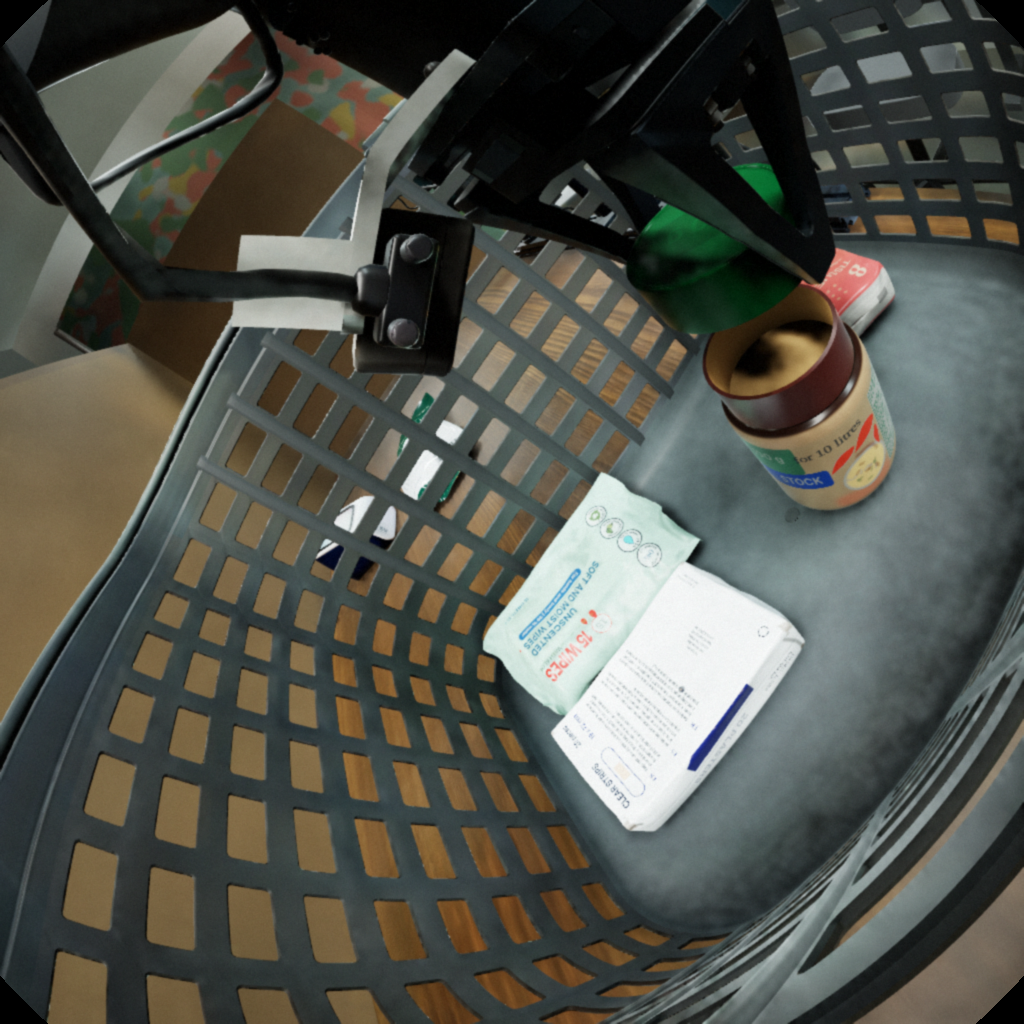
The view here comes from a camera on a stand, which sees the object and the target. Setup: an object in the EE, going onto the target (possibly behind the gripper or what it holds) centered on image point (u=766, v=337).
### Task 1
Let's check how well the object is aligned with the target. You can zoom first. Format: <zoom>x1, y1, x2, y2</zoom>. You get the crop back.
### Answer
<zoom>640, 180, 920, 460</zoom>
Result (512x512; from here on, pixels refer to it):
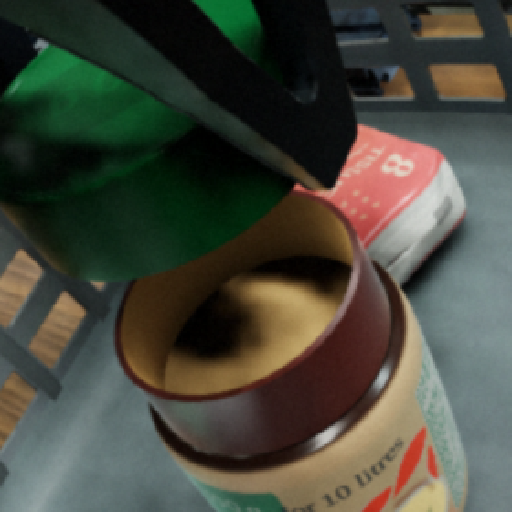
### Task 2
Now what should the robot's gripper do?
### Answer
Move the object 6.3 mm to the left and 5.8 mm nearer to the camera. Then push it straight on.
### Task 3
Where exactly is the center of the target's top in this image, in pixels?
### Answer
(230, 287)
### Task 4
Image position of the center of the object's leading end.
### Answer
(172, 153)
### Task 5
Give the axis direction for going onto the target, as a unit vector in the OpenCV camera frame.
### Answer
[0.75, 0.44, 0.49]
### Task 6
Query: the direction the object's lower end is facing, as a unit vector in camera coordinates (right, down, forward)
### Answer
[0.74, 0.44, 0.51]
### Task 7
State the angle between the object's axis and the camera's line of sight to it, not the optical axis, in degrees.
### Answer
60
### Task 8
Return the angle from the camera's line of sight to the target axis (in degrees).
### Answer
52
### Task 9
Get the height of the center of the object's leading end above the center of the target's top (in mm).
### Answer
29.7
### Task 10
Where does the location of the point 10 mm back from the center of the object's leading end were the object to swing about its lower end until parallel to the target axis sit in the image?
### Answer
(143, 115)
